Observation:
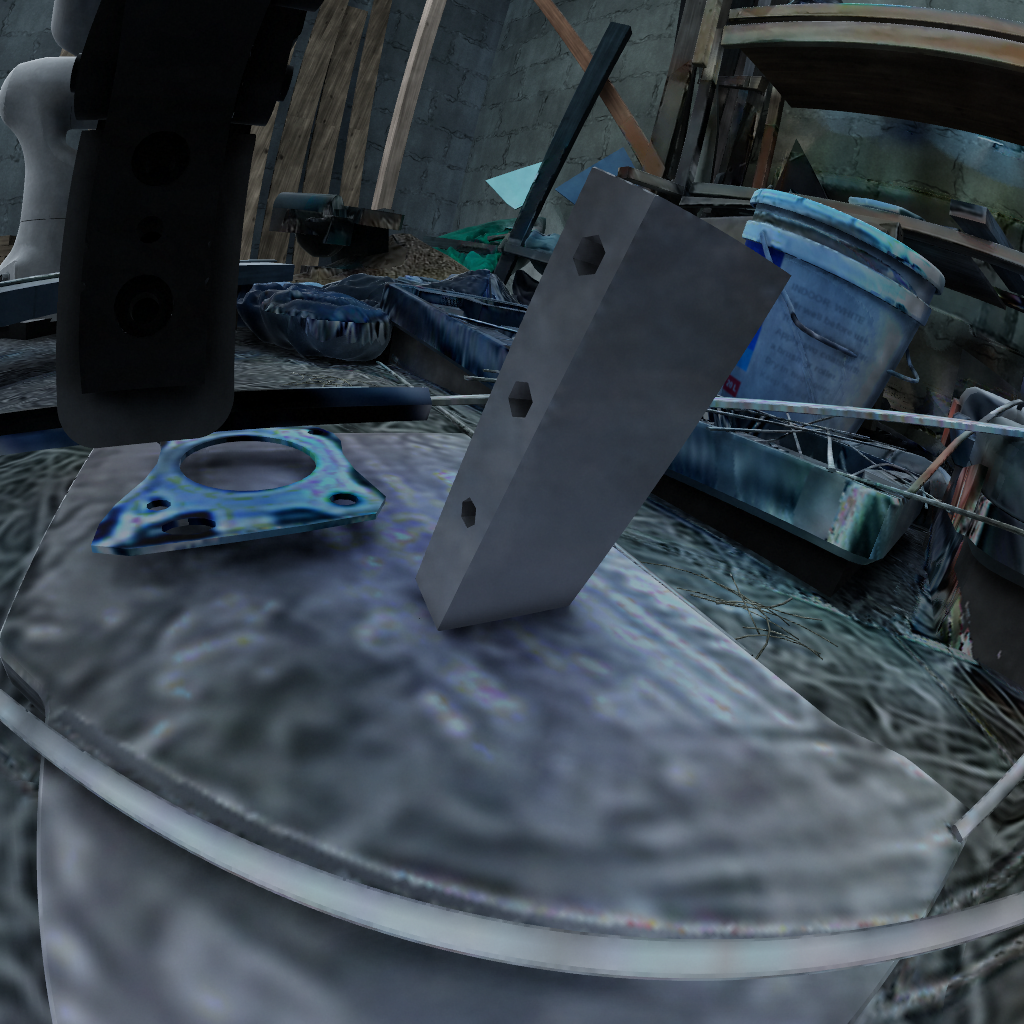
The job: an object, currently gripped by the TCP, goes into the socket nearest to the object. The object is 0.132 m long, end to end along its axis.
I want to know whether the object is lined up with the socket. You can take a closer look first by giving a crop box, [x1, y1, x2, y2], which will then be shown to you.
[240, 220, 640, 620]
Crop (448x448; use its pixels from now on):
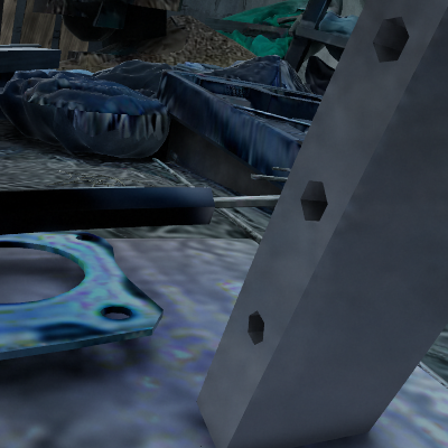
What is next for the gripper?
Swing the object's rear end 3° toward the top of the picture and 3° further from the camera, pivoting on its leading end. Move the object 1.6 mm toward the top of the picture and 0.9 mm nearer to the camera. Then push it straight in.
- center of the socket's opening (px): [313, 201]
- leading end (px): [205, 205]
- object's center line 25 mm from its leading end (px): [29, 210]
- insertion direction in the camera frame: [0.83, -0.05, 0.56]
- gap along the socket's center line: 18.0 mm
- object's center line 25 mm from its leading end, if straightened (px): [28, 200]
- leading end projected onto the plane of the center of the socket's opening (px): [309, 211]
